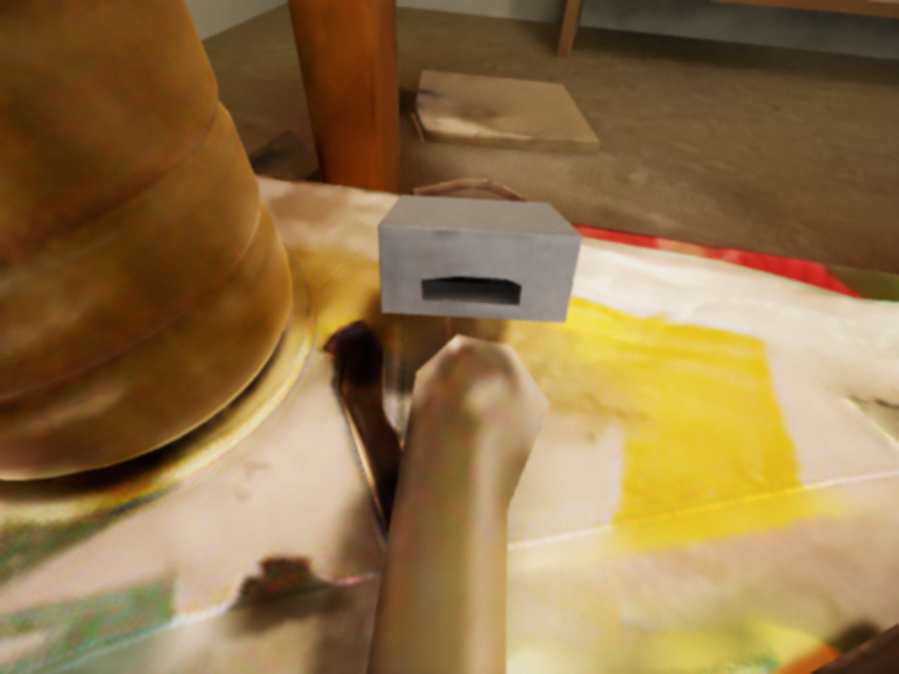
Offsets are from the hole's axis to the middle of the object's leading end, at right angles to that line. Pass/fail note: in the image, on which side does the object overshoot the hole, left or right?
Right
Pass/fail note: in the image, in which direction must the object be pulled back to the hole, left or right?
Left
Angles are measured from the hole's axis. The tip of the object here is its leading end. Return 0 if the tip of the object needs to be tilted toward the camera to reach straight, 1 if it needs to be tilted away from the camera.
1
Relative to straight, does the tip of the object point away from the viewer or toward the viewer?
toward
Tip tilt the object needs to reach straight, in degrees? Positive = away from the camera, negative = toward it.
+19°
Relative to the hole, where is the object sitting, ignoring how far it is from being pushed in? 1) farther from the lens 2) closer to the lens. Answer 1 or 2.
2
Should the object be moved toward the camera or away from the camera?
away from the camera
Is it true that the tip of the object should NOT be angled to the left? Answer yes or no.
no
